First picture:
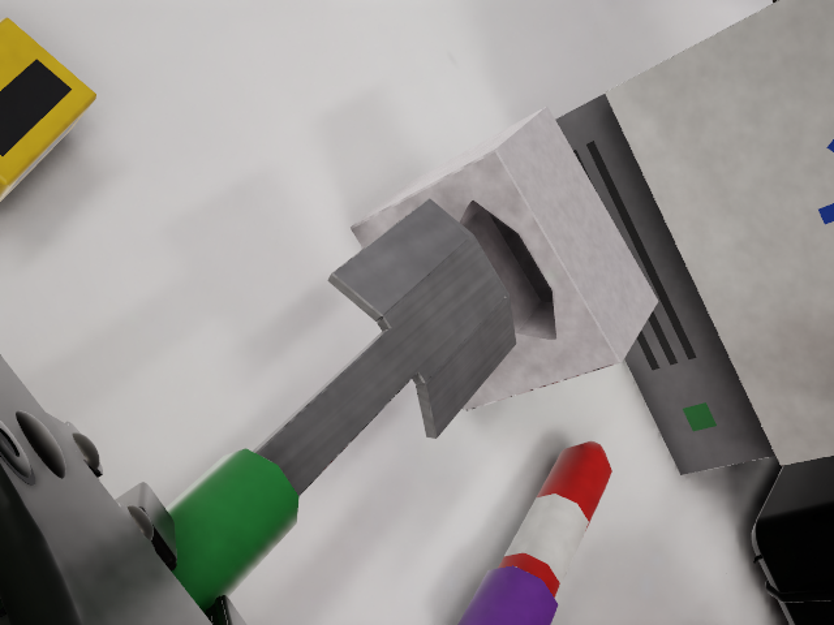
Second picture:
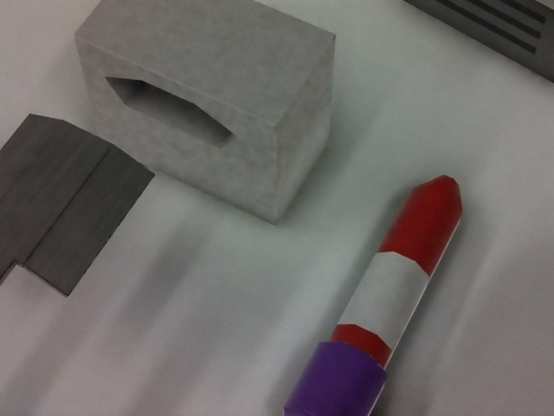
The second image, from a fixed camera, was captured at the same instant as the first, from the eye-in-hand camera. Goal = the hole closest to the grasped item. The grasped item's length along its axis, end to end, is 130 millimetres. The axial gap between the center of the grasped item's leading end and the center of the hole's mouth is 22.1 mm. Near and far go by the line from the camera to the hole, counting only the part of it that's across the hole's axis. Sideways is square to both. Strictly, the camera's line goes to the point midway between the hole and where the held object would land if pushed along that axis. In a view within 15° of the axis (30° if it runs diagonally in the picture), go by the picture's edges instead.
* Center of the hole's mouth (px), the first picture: [509, 273]
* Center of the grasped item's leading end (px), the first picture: [468, 274]
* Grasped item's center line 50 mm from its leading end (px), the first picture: [344, 393]
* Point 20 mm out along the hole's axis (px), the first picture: [474, 311]
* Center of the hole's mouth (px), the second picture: [170, 110]
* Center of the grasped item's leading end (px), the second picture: [92, 146]
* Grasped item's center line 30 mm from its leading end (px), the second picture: [22, 238]
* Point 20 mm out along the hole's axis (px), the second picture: [130, 166]
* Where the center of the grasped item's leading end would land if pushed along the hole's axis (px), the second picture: [138, 83]
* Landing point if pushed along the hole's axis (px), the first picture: [508, 233]
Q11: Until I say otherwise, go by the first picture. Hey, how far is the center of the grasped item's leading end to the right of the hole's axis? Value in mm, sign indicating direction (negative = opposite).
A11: -6.7
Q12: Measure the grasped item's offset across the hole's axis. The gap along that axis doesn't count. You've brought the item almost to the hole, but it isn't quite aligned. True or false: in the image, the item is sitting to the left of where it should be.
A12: True
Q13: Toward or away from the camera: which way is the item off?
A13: Toward the camera
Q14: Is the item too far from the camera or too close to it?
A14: Too close to the camera, by 8.4 mm.
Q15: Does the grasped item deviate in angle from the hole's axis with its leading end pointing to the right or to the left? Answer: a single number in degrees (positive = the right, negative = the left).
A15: 1
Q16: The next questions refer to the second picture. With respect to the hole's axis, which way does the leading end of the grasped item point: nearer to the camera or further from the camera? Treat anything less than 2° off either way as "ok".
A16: ok
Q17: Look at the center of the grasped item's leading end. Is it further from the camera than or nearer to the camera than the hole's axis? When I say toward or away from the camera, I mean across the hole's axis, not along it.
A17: Nearer
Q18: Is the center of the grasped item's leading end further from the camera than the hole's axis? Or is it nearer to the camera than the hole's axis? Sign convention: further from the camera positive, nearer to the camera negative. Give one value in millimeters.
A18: -1.4
